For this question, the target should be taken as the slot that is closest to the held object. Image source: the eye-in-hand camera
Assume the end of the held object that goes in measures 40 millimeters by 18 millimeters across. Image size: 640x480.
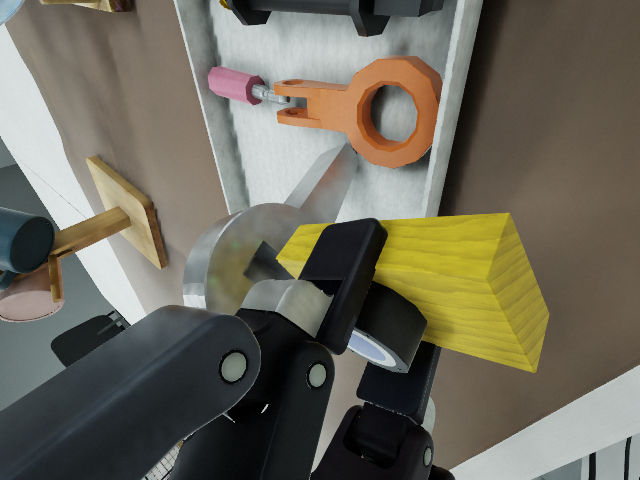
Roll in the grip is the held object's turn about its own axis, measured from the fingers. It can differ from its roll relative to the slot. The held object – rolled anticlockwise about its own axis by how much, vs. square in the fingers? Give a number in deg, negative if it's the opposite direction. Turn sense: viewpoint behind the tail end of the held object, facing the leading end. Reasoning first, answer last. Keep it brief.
Across its leading end, its midline runs from [305, 289] to [327, 255]
Square in the fingers, that would run from [306, 290] to [327, 255]
So it's rolled about 1° clockwise
Answer: -1
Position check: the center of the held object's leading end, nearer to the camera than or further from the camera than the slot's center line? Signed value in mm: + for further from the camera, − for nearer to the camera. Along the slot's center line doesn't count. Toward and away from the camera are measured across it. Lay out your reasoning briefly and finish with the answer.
Leading end at [317, 272], slot at [284, 281]
Gap along the axis ≈ 23.4 mm
Pushed straight in, it lands at [284, 274]
Its miss has a component of 0.5 px further from the camera
Scale that way ≈ 1.72 px/mm
Offset = 0.5 / 1.72 = 0.3 mm
Answer: 0.3
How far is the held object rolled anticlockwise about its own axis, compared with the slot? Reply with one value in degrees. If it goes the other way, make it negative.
-3
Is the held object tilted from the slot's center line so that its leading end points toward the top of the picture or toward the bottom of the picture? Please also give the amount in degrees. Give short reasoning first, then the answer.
Leading end at [317, 272]
50 mm back along its center line: [424, 286]
If it were straight, that would be at [427, 265]
The difference has a component of 20.3 px toward the bottom of the picture
At about 3.36 px/mm, that's 20.3 / 3.36 = 6.0 mm
Its tail end leans asin(6.0 / 50) = 7° that way, so its leading end points toward the top of the picture
Answer: 7° up
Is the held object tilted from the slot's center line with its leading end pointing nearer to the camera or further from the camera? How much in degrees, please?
2° further
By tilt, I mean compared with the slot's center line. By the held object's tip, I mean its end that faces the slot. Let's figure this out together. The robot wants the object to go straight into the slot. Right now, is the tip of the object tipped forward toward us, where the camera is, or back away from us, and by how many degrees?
Back away from us, 2 degrees.
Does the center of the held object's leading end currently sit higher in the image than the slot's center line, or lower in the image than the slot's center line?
higher
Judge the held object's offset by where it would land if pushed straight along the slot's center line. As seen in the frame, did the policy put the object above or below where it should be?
Above
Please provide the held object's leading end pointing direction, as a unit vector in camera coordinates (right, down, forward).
[-0.64, 0.00, 0.77]
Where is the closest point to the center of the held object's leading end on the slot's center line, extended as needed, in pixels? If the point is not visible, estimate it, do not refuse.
[317, 280]
